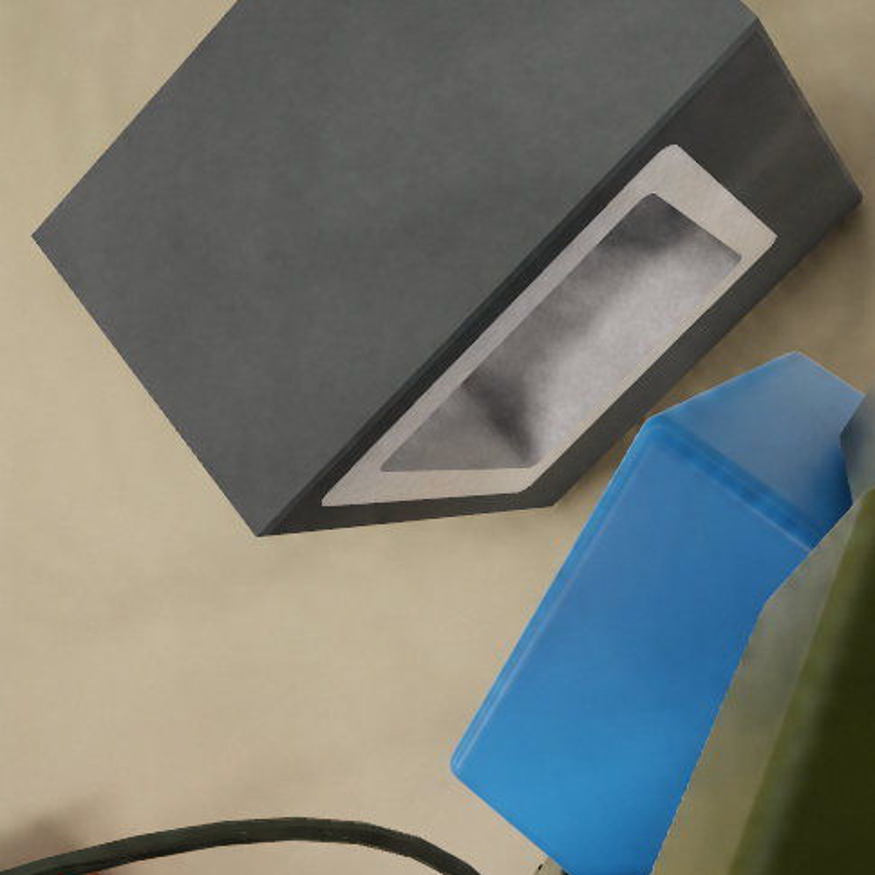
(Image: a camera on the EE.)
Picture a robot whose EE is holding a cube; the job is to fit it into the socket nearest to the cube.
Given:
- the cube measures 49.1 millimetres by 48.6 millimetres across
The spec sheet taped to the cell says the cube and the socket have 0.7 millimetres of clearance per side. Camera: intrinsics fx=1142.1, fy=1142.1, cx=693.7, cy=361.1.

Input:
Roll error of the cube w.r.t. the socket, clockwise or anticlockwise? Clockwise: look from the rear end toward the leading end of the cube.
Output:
anticlockwise
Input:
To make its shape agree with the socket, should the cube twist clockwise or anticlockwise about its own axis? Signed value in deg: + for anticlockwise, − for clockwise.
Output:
-14
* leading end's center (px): [633, 535]
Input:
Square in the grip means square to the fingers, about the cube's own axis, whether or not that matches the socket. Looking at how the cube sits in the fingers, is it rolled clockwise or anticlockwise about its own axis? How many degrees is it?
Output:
anticlockwise, 11 deg
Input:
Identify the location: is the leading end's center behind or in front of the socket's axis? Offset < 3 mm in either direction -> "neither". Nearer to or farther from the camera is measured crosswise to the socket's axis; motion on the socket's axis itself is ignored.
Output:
in front
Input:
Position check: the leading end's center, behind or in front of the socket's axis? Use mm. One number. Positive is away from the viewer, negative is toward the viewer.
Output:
-20.7
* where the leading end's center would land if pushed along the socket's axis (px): [488, 365]
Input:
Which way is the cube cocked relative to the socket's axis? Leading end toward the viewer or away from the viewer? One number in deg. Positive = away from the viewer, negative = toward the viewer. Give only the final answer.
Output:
1
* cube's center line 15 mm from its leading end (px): [733, 610]
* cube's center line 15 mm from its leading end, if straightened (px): [715, 630]
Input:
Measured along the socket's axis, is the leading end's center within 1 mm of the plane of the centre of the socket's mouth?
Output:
no
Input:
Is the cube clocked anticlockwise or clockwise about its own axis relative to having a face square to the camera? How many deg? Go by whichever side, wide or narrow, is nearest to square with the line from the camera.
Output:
anticlockwise, 28 deg
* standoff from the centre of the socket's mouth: 28.9 mm
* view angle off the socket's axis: 72 deg
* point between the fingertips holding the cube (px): [777, 650]
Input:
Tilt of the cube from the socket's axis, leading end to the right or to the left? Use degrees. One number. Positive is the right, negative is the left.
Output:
-12
